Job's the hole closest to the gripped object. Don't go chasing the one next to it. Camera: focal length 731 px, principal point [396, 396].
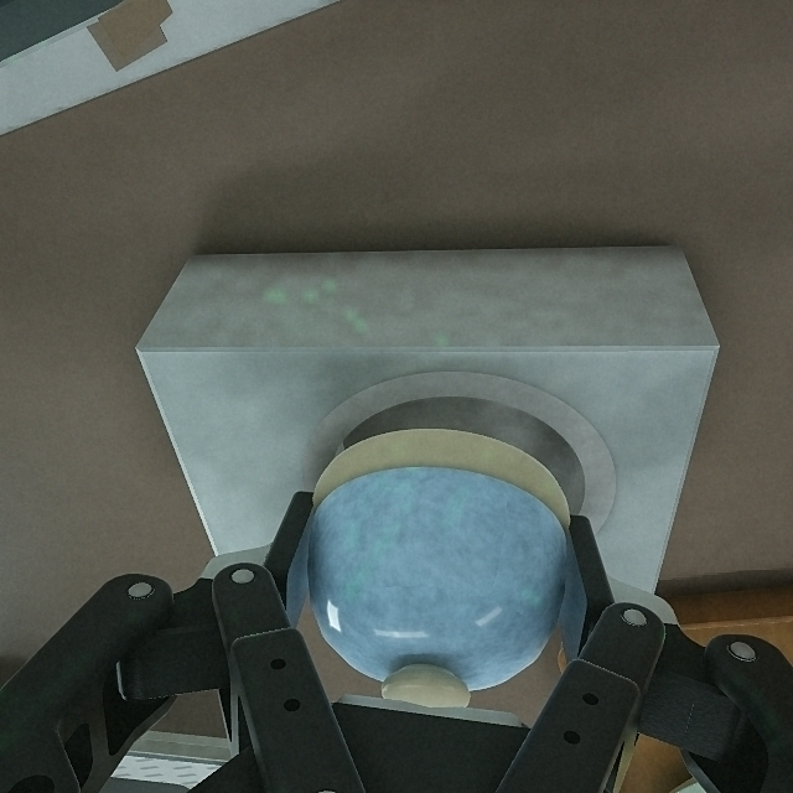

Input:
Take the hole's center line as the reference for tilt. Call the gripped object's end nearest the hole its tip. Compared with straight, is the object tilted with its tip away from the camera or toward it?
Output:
It's tilted with its tip toward the camera.
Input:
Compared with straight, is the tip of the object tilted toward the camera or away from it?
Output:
The tip is tilted 7° toward the camera.
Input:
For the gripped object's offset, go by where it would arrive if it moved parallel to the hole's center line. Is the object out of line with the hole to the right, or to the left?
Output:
left
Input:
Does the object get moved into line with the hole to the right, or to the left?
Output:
right
